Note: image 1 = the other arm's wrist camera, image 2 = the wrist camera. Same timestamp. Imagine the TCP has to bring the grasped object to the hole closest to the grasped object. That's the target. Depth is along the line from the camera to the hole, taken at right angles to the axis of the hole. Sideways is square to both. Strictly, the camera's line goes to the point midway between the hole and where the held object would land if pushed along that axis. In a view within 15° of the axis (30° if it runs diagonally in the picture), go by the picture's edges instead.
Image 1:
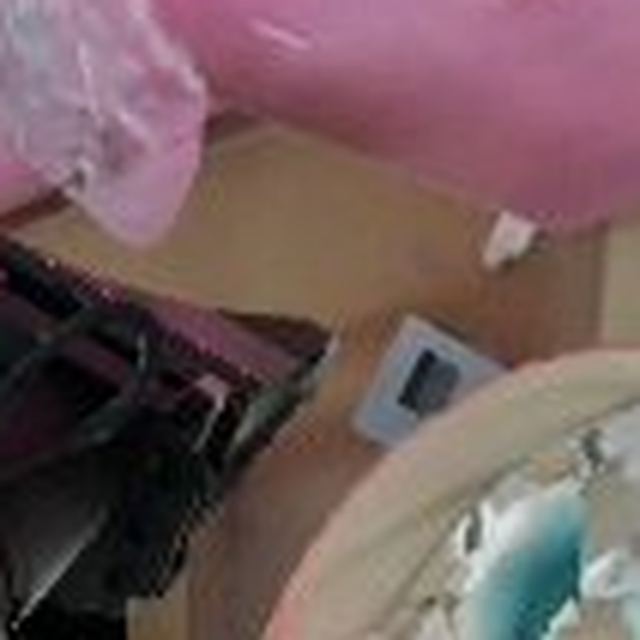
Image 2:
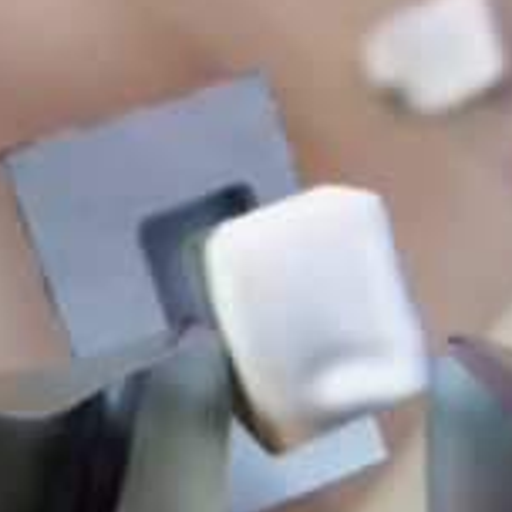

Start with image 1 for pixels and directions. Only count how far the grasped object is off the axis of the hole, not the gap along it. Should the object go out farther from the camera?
No
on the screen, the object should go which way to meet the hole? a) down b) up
b
